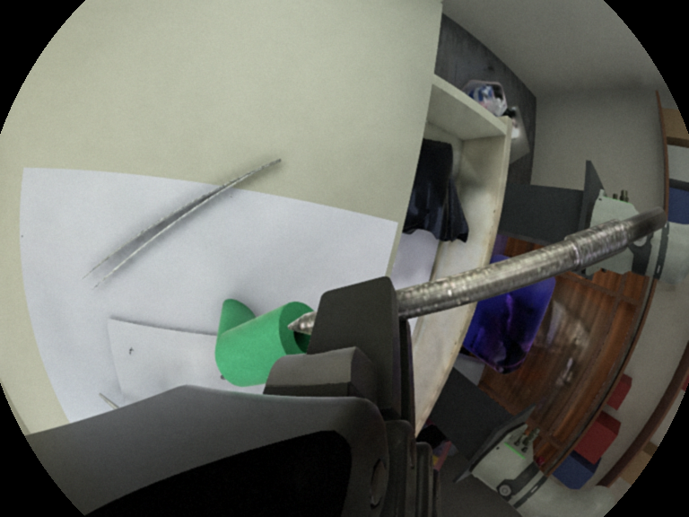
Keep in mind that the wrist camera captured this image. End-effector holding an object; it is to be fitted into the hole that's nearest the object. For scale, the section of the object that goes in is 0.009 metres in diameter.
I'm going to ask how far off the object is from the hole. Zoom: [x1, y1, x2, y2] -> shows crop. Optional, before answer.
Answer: [220, 250, 360, 390]
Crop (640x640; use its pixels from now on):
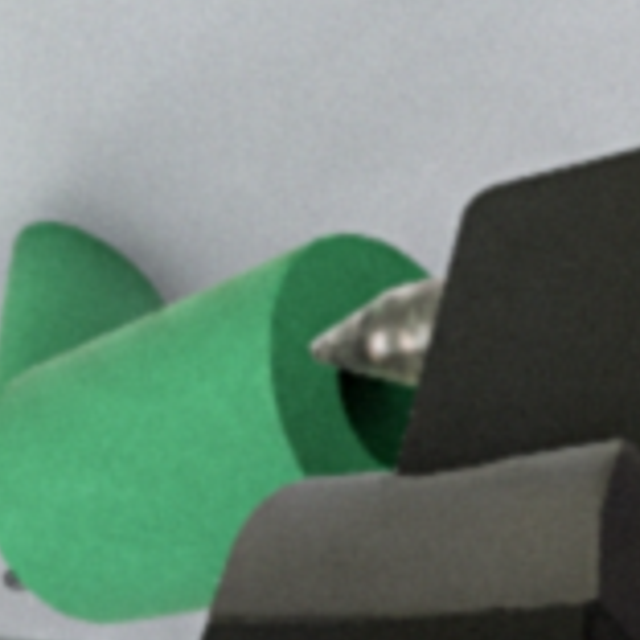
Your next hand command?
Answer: Tilt the object's back end 9° up in the image and 7° closer to the camera, pivoting on its leading end. Shift the object 5.5 mm down in the image and 11.0 mm farther from the camera. Then guide it straight in.
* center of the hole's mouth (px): (396, 394)
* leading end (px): (314, 351)
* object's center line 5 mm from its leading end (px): (369, 342)
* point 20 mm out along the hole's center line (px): (591, 324)
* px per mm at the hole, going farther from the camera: 7.2
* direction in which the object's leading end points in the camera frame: [-0.92, 0.26, 0.31]
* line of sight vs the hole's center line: 52°
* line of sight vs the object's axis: 56°
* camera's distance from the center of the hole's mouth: 10.0 cm
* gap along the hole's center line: 2.7 mm
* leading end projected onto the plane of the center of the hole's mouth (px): (291, 360)
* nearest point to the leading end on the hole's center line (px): (419, 386)
